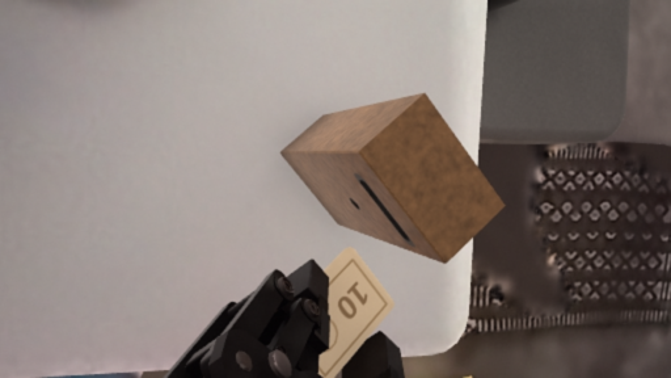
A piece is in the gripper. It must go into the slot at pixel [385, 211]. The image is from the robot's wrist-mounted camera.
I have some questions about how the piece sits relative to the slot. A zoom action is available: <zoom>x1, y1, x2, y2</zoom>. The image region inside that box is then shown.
<zoom>280, 100, 530, 350</zoom>
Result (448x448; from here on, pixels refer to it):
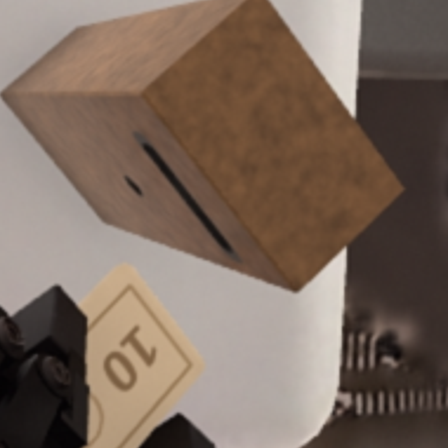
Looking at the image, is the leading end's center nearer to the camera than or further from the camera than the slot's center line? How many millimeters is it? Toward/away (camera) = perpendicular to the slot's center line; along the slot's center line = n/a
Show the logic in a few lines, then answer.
Leading end at [165, 312], slot at [188, 198]
Gap along the axis ≈ 16.2 mm
Pushed straight in, it lands at [227, 254]
Its miss has a component of 9.1 px further from the camera
Scale that way ≈ 1.27 px/mm
Offset = 9.1 / 1.27 = 7.2 mm
So: 7.2 mm further
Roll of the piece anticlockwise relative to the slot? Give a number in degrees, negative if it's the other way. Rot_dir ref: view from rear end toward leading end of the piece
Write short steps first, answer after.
Across its leading end, its midline runs from [125, 259] to [204, 364]
Matched to the slot, that would run from [126, 259] to [203, 364]
So it's rolled about 1° anticlockwise
So: 1
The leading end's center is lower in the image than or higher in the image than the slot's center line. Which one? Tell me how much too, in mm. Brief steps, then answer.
Leading end at [165, 312], slot at [188, 198]
Gap along the axis ≈ 16.2 mm
Pushed straight in, it lands at [227, 254]
Its miss has a component of 67.4 px toward the bottom of the picture
Scale that way ≈ 5.46 px/mm
Offset = 67.4 / 5.46 = 12.3 mm
So: 12.3 mm lower
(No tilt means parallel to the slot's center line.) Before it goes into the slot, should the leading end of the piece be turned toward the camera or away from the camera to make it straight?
toward
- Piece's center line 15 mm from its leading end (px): [113, 369]
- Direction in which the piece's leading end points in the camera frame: [0.64, -0.60, 0.47]
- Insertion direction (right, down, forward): [0.73, -0.65, 0.20]
